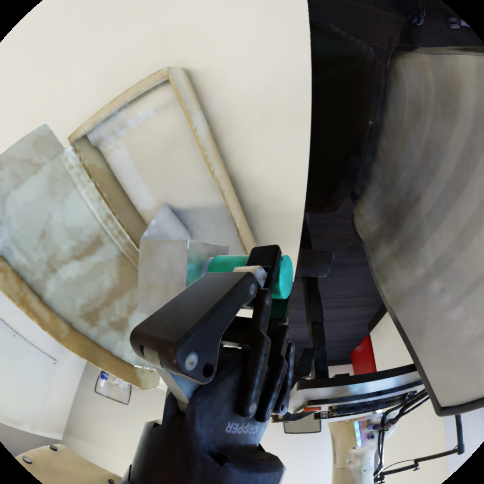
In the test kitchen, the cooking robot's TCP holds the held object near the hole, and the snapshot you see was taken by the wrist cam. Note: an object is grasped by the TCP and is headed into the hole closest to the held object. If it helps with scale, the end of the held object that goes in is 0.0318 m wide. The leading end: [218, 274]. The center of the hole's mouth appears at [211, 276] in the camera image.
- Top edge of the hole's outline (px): [213, 256]
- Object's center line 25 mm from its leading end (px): [244, 275]
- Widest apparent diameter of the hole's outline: 38 px
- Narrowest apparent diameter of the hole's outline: 20 px
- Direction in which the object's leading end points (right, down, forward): [-0.86, 0.03, 0.50]

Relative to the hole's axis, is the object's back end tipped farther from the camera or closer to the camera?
Closer

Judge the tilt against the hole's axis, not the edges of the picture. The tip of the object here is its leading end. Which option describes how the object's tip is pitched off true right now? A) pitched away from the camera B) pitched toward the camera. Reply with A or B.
A

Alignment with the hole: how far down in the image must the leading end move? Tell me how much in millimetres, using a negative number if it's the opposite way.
2.2

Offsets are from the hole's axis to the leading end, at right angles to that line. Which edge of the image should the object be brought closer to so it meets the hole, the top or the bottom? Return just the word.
bottom
